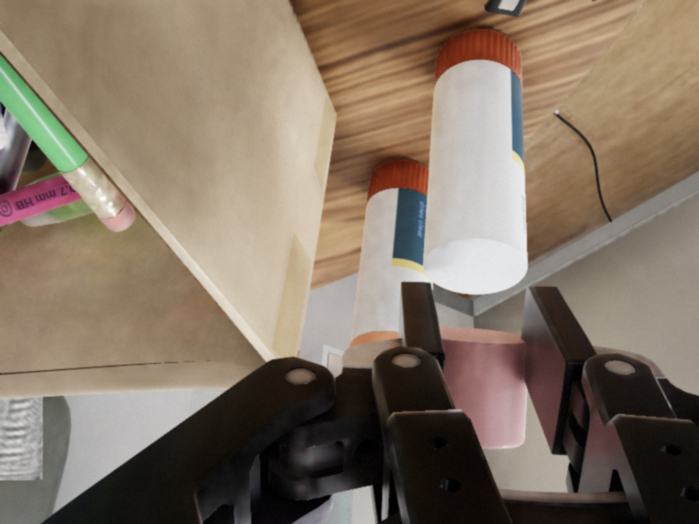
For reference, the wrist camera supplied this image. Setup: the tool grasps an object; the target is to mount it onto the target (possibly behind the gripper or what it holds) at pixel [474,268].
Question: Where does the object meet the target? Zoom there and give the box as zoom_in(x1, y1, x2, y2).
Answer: zoom_in(379, 160, 699, 480)
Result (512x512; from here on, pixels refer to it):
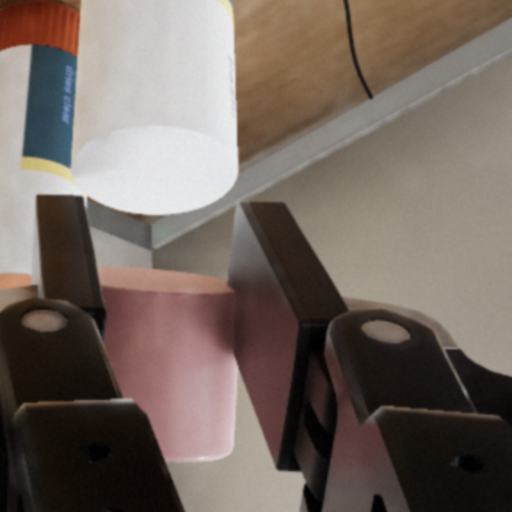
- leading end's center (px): (149, 279)
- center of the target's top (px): (153, 173)
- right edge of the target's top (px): (238, 174)
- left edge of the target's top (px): (70, 171)
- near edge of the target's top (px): (154, 125)
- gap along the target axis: 0.0209 m
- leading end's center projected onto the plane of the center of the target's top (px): (151, 163)
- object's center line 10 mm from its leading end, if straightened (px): (148, 339)
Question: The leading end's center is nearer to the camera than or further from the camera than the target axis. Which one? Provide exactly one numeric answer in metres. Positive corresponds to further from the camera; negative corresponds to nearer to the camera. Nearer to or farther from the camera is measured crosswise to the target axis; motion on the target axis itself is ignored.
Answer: -0.0028
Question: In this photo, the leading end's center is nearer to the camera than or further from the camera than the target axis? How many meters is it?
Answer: 0.0028 m nearer
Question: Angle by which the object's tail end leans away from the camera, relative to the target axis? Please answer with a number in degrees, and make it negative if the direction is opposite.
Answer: 35
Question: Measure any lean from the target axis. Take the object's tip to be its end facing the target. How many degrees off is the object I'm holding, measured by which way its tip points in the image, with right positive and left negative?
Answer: 3°
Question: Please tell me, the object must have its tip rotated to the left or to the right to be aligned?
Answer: To the left.
